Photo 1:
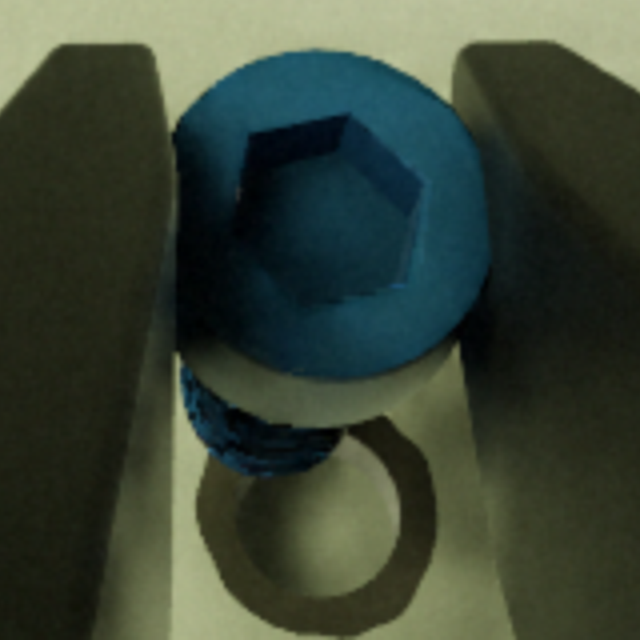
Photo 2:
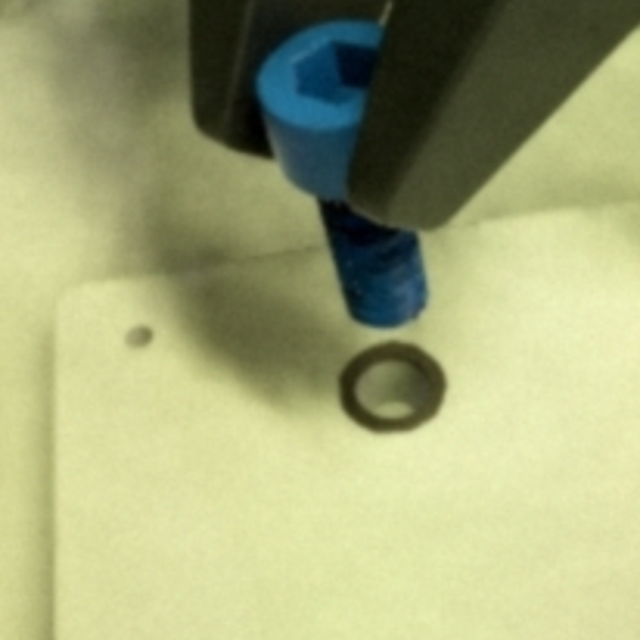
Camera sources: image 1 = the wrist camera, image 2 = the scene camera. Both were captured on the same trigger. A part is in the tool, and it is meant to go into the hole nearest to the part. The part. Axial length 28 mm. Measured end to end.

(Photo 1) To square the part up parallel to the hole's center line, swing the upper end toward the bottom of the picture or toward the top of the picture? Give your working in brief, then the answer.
Lower end at [267, 387]
20 mm back along its center line: [307, 268]
If it were straight, that would be at [267, 300]
The difference has a component of 32.0 px toward the top of the picture
At about 25.03 px/mm, that's 32.0 / 25.03 = 1.3 mm
Its upper end leans asin(1.3 / 20) = 4° that way, so its lower end points toward the bottom of the picture
Answer: Down
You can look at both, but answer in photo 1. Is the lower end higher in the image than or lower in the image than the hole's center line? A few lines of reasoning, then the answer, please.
Lower end at [267, 387], hole at [316, 510]
Gap along the axis ≈ 20.6 mm
Pushed straight in, it lands at [268, 454]
Its miss has a component of 57.0 px toward the top of the picture
Scale that way ≈ 19.36 px/mm
Offset = 57.0 / 19.36 = 2.9 mm
Answer: Higher
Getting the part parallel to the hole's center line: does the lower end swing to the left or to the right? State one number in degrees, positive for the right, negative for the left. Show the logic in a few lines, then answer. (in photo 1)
Lower end at [267, 387]
20 mm back along its center line: [307, 268]
If it were straight, that would be at [267, 300]
The difference has a component of 41.6 px to the right
At about 25.05 px/mm, that's 41.6 / 25.05 = 1.7 mm
Its upper end leans asin(1.7 / 20) = 5° that way, so its lower end points to the left
Answer: 5
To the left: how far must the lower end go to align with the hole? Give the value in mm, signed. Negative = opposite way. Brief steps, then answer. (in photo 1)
Lower end at [267, 387], hole at [316, 510]
Gap along the axis ≈ 20.6 mm
Pushed straight in, it lands at [268, 454]
Its miss has a component of 46.4 px to the left
Scale that way ≈ 18.8 px/mm
Offset = 46.4 / 18.8 = 2.5 mm
Answer: -2.5
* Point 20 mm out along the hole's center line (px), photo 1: [323, 453]
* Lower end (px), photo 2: [387, 299]
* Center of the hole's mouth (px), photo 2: [392, 386]
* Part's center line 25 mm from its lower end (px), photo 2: [342, 102]
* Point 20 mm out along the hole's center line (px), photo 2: [385, 273]
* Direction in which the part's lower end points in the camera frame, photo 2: [0.12, 0.58, 0.80]
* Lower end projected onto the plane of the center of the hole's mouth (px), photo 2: [393, 414]
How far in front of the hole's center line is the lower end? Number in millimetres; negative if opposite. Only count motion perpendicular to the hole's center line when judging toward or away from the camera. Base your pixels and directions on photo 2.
3.8
